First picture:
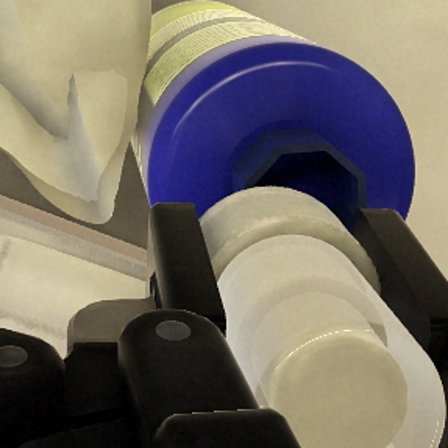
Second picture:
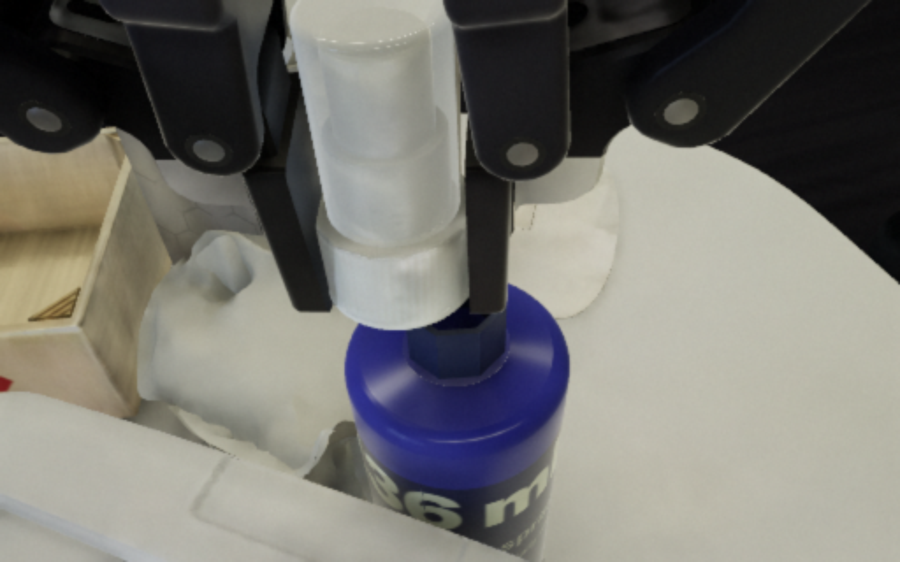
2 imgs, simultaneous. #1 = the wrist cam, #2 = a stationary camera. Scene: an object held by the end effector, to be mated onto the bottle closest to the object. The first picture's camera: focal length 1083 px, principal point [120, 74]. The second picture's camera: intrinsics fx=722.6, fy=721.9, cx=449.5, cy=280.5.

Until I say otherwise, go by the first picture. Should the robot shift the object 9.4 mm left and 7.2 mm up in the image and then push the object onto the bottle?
Not yet. That move goes the wrong way. Move the object 9.4 mm right and 7.2 mm up in the image. Then guide it straight on.
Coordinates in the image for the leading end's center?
[266, 272]
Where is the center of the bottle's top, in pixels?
[306, 203]
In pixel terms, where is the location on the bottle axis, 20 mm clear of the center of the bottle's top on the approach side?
[335, 236]
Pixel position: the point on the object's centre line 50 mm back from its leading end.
[348, 414]
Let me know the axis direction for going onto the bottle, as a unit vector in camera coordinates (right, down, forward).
[-0.05, -0.13, 0.99]
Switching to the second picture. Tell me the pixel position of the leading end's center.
[401, 272]
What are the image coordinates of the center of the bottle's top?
[454, 295]
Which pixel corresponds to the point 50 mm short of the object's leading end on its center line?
[371, 12]
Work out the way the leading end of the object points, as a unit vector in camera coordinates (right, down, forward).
[0.03, 0.68, 0.73]
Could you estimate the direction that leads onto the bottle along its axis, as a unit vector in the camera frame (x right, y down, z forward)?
[0.03, 0.69, 0.73]
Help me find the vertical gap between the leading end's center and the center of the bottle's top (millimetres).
14.7 mm
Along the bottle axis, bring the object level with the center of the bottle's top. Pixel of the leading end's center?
[407, 323]
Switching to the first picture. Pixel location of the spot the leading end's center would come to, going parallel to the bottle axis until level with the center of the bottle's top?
[250, 245]
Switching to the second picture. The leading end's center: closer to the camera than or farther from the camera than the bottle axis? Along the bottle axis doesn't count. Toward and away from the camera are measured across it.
Closer
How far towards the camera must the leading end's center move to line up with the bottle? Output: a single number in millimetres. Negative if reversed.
-6.6
